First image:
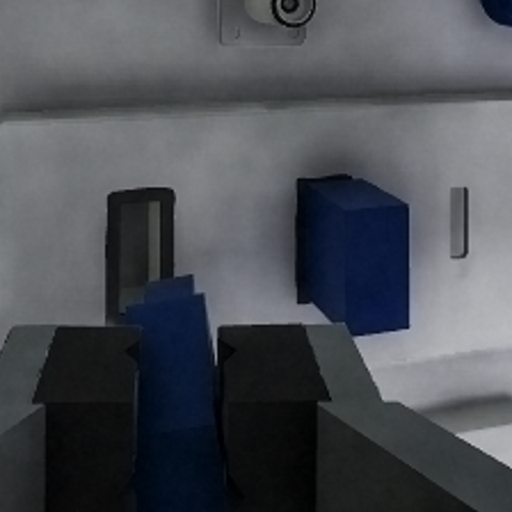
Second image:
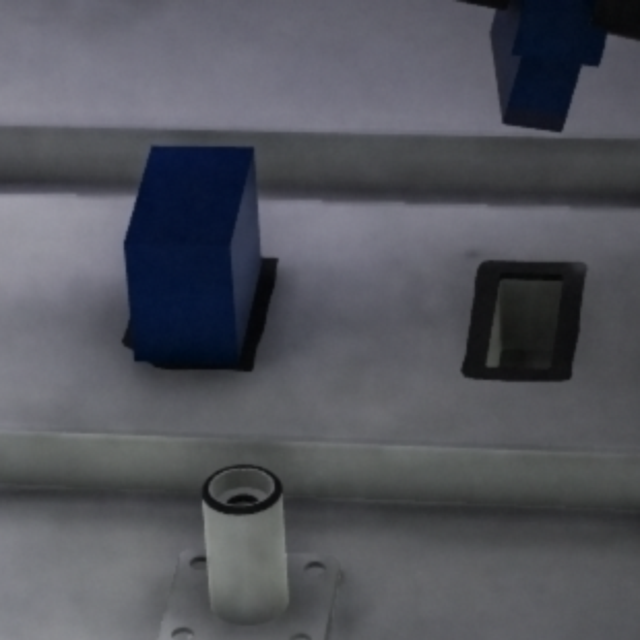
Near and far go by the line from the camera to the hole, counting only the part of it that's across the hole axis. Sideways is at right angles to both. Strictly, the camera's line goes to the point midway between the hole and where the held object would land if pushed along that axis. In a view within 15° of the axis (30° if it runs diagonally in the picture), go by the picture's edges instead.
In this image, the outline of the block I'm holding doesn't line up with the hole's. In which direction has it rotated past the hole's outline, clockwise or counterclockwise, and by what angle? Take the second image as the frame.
Counterclockwise, 10°.

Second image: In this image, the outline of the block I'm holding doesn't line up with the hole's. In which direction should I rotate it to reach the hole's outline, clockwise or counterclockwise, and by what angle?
Clockwise, 10°.

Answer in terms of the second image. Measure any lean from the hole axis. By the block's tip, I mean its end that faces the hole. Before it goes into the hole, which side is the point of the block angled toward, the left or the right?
It's angled toward the left.

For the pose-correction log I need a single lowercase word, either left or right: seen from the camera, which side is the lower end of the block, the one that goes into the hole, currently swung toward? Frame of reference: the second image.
left

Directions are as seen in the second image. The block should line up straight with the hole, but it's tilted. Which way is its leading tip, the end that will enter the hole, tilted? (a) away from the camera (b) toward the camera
a

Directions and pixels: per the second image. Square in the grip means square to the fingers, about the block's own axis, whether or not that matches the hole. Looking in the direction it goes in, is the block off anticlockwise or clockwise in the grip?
anticlockwise

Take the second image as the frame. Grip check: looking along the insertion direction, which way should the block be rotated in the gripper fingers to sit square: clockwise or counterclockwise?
Clockwise

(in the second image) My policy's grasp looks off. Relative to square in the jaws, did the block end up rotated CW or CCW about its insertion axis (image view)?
CCW
